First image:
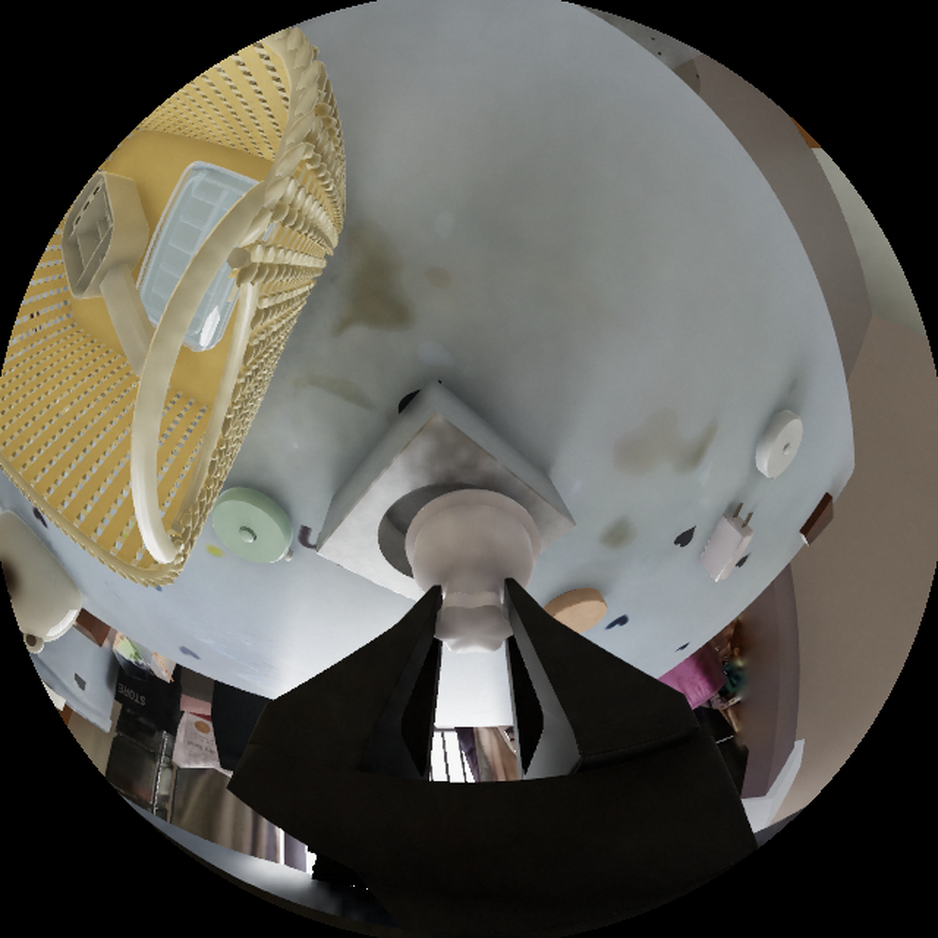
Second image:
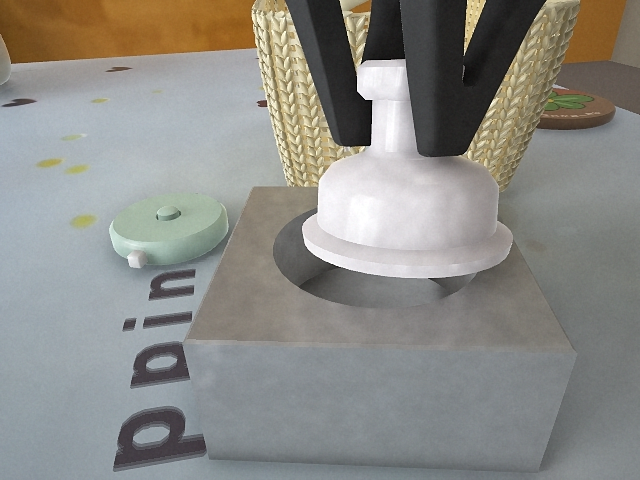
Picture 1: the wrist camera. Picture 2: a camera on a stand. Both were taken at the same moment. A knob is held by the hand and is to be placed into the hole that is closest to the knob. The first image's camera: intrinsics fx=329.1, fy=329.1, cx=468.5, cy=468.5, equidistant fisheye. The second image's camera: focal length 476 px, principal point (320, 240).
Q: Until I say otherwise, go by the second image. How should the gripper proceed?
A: Tilt the knob's rear end 11 degrees toward the viewer, pivoting on its leading end. Move the knob 7.5 mm to the left and 5.8 mm away from the viewer. Then push it straight in.
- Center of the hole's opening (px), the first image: (447, 540)
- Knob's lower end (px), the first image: (472, 546)
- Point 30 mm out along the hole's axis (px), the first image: (455, 599)
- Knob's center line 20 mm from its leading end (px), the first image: (473, 581)
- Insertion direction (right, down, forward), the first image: [-0.13, -0.53, 0.84]
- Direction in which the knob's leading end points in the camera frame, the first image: [0.01, -0.41, 0.91]
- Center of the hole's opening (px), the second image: (374, 243)
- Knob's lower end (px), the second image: (403, 237)
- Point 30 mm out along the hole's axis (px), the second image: (378, 140)
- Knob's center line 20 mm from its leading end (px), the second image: (407, 161)
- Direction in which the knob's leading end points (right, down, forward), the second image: [0.01, 0.94, 0.33]
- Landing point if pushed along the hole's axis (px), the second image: (402, 256)
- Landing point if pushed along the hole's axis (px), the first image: (470, 537)
